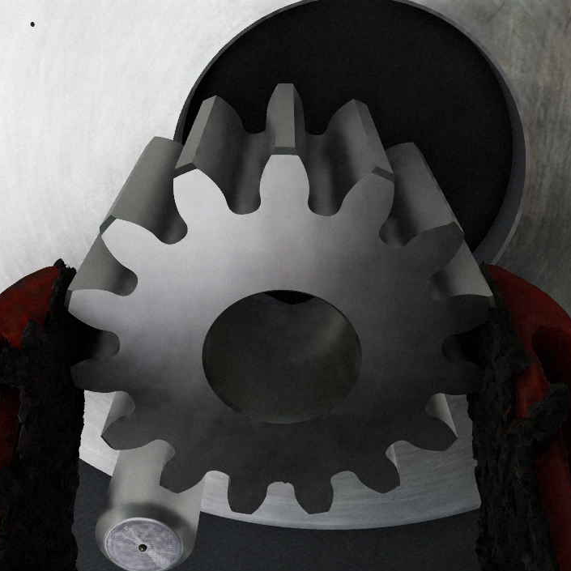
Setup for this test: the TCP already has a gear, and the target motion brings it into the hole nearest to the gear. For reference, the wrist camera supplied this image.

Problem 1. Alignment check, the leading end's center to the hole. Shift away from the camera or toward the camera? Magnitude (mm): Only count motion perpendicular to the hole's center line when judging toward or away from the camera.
toward, 3 mm
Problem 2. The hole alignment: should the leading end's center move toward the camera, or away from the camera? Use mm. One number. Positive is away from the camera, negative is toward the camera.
-3
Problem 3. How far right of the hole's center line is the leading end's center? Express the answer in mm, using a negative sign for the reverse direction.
-10
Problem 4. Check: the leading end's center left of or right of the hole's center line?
left
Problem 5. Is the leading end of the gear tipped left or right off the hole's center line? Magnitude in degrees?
left, 0.7°
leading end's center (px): (283, 252)
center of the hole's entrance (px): (350, 186)
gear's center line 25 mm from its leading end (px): (282, 359)
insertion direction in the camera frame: [-0.02, -0.49, 0.87]
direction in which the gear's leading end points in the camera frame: [-0.03, -0.49, 0.87]
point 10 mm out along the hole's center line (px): (355, 212)
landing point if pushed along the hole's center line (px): (285, 208)
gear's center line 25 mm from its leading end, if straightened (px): (279, 359)
